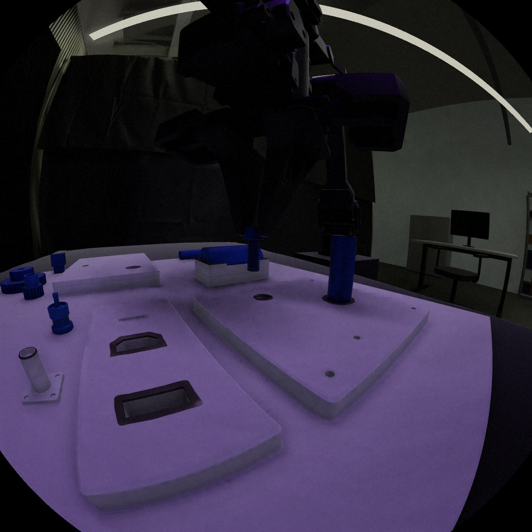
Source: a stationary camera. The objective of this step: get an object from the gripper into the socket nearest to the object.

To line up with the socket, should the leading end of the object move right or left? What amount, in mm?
Right, 6.6 mm
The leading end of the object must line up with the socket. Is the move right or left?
Right
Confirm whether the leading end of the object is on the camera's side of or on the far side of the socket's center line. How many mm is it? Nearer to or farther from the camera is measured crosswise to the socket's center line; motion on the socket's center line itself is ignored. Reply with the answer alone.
Far side, 7.0 mm
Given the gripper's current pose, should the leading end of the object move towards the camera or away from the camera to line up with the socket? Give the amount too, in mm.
Towards, 7.0 mm
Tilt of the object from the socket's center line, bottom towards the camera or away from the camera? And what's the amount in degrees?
Towards, 1°
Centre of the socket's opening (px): [263, 297]
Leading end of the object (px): [253, 270]
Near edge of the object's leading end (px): [253, 271]
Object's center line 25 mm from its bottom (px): [254, 232]
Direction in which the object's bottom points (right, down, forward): [-0.05, 0.98, 0.17]
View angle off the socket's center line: 71°
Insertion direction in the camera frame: [-0.02, 0.98, 0.19]
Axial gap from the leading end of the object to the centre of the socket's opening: 15.8 mm
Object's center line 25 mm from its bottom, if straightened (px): [253, 232]
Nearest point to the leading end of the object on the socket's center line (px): [263, 273]
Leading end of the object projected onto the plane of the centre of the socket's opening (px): [253, 293]
